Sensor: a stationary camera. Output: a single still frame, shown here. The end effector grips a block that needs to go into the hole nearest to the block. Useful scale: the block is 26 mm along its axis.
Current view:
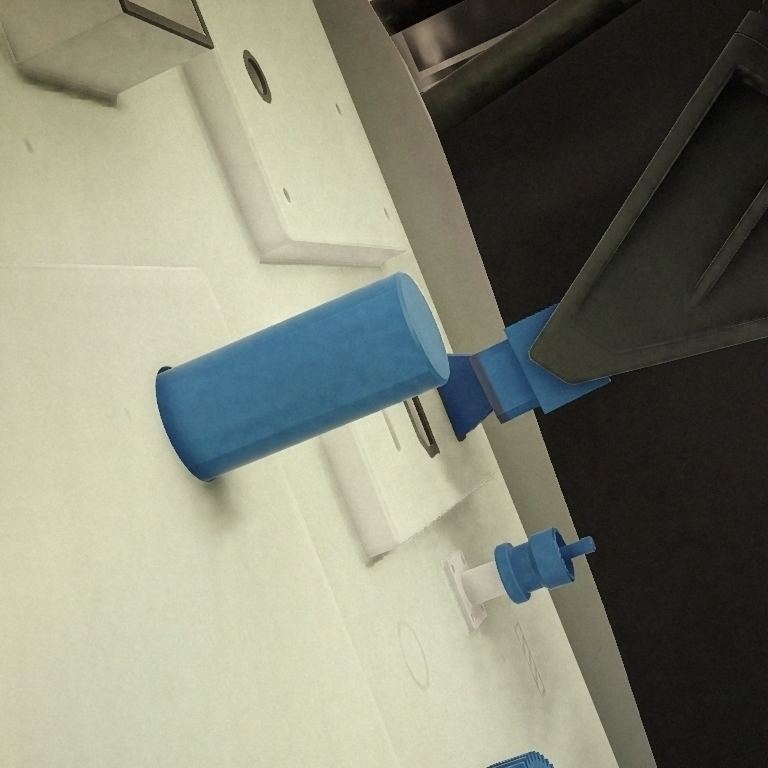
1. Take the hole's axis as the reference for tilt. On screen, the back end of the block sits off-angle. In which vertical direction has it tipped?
Up
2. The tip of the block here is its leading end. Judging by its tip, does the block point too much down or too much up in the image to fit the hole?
down
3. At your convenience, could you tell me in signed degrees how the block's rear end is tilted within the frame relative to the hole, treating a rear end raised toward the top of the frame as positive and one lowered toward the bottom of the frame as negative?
+4.3°
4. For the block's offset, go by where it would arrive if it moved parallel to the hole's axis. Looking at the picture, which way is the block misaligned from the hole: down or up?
Down
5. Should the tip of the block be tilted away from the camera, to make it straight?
Yes
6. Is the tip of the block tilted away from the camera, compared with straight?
No
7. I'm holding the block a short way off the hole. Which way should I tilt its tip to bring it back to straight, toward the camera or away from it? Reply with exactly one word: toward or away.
away
